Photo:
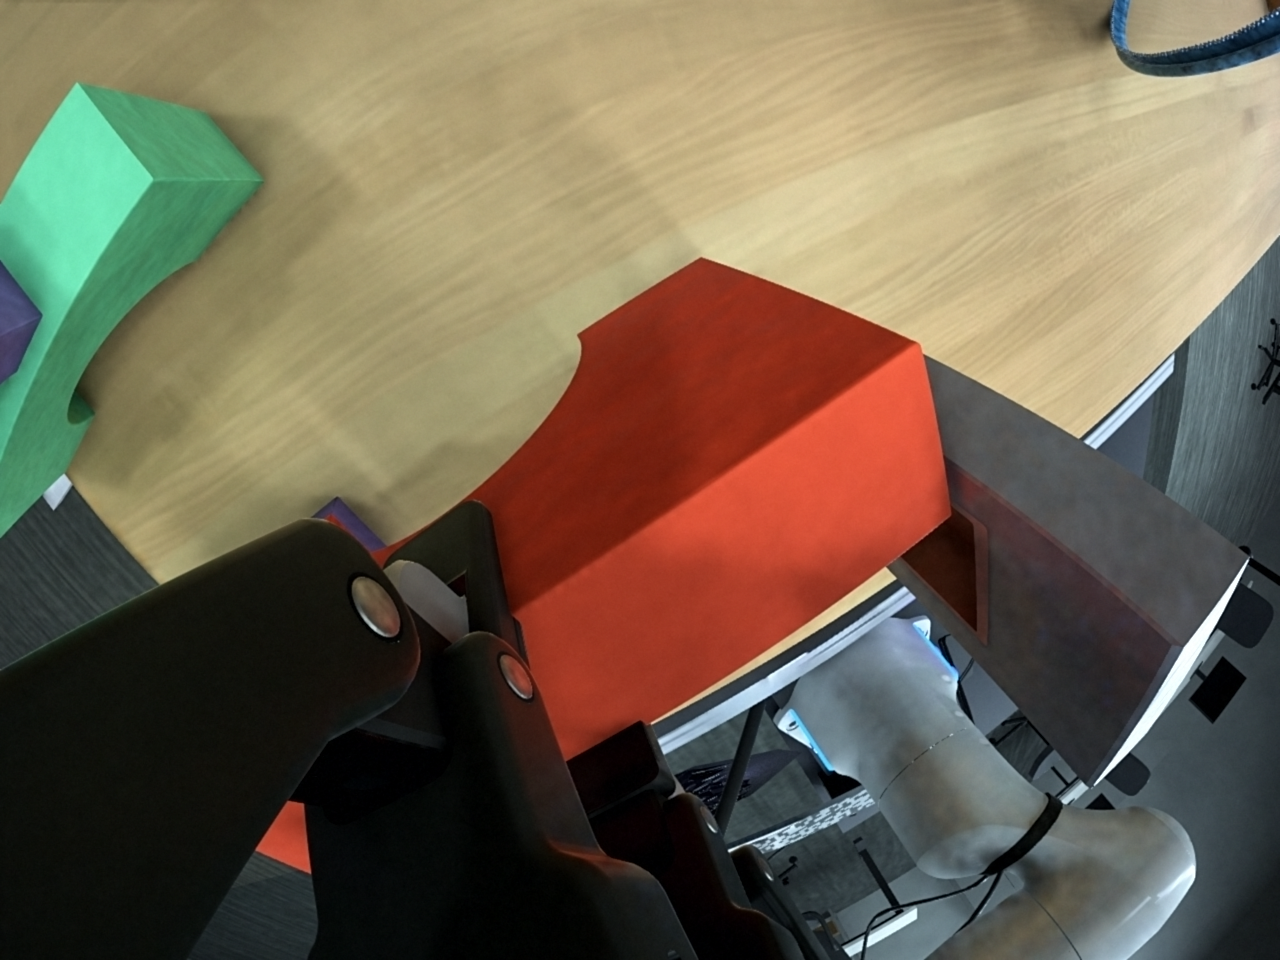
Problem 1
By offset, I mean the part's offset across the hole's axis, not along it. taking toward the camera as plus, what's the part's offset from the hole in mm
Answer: +21.7 mm

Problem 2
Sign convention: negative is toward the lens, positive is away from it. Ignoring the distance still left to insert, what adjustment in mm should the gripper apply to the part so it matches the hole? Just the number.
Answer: 21.7

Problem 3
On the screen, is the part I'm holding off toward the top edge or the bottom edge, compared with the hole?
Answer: top

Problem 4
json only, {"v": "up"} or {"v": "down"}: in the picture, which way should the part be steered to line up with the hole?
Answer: {"v": "down"}
